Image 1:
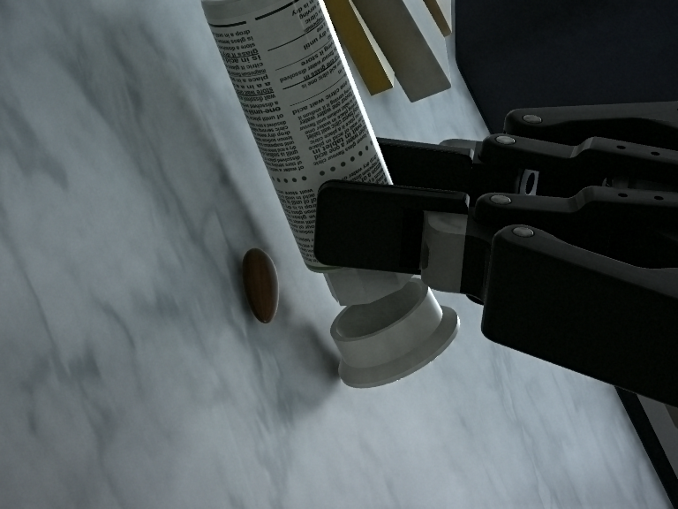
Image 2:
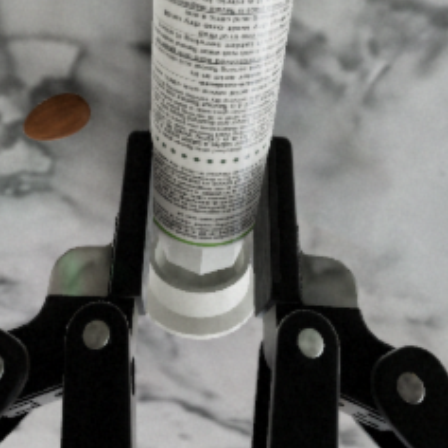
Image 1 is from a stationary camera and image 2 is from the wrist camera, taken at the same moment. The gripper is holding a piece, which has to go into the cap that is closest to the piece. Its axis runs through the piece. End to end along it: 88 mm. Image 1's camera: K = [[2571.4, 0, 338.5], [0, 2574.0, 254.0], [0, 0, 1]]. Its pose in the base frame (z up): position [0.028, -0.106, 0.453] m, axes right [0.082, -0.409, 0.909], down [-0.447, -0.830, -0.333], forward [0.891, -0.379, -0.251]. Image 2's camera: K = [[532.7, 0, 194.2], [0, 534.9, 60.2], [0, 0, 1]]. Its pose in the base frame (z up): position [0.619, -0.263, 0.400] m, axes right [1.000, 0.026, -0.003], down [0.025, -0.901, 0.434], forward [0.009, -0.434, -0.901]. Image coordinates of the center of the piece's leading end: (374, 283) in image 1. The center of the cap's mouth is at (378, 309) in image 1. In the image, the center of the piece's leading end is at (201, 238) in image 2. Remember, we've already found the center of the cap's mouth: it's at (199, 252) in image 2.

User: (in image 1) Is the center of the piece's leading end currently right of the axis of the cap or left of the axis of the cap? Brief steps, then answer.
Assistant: Leading end at (374, 283), cap at (378, 309)
Gap along the axis ≈ 7.2 mm
Pushed straight in, it lands at (386, 306)
Its miss has a component of 8.3 px right
Scale that way ≈ 3.82 px/mm
Offset = 8.3 / 3.82 = 2.2 mm
Final answer: right

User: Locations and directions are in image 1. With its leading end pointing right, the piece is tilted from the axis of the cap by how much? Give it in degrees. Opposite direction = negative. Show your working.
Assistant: Leading end at (374, 283)
50 mm back along its center line: (307, 113)
If it were straight, that would be at (288, 123)
The difference has a component of 21.3 px right
At about 3.94 px/mm, that's 21.3 / 3.94 = 5.4 mm
Its tail end leans asin(5.4 / 50) = 6° that way, so its leading end points left
Final answer: -6

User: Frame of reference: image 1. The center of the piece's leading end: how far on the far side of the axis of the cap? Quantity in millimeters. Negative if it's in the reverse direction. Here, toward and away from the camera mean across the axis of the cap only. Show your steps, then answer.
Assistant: Image 1: leading end at (374, 283), cap at (378, 309)
Image 2: leading end at (201, 238), cap at (199, 252)
Let g be the gap along the axis, d the offset away from image 1's camera, and s the offset to the right in image 1
s ≈ 2.2 mm
In image 1 it looks 6.4 mm out along the axis: 0.92 g + 0.39 d = 6.4
In image 2 it looks 0.2 mm across the axis (right is positive): 0.95 d + 0.31 s = 0.2
Solving: g = 7.2 mm, d = -0.5 mm
Final answer: -0.5
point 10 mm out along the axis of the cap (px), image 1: (362, 278)
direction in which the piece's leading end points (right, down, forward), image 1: [0.34, 0.86, 0.37]
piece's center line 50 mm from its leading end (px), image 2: (215, 83)
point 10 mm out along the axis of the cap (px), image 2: (200, 224)
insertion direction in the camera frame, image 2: [-0.03, 0.92, 0.40]
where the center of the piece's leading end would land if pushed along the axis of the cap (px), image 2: (200, 258)
